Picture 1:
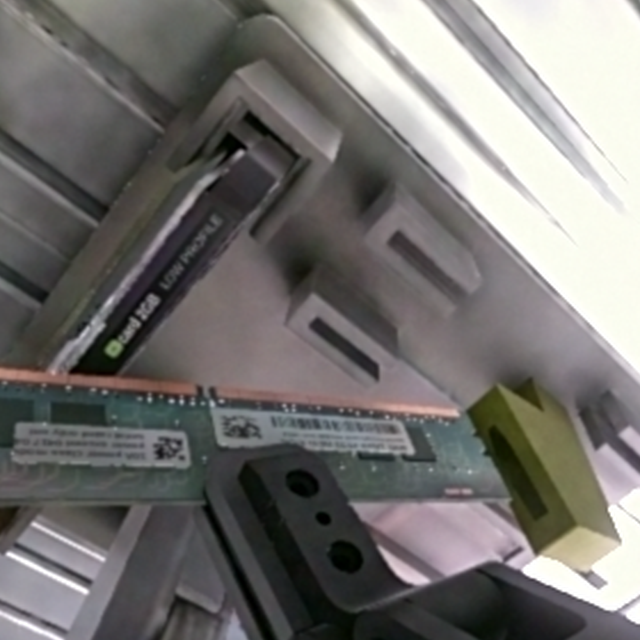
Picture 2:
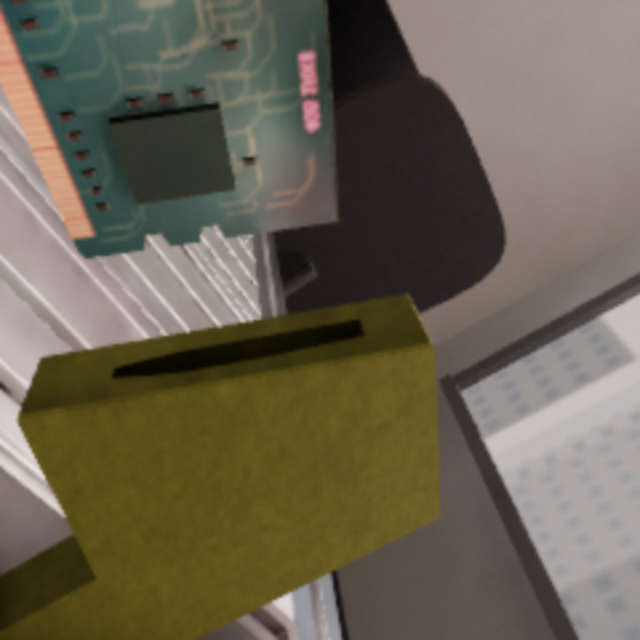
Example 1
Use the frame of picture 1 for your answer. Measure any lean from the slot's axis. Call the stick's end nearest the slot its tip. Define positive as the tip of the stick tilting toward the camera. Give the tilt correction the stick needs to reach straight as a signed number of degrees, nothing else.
-9

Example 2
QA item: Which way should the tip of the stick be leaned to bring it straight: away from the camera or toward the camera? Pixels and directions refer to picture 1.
The tip should be leaned 9° away from the camera.

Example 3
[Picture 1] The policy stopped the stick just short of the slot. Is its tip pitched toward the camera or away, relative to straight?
Its tip is pitched toward the camera.

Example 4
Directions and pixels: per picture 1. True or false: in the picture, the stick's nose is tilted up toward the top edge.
True

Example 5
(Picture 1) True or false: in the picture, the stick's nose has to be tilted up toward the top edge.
False
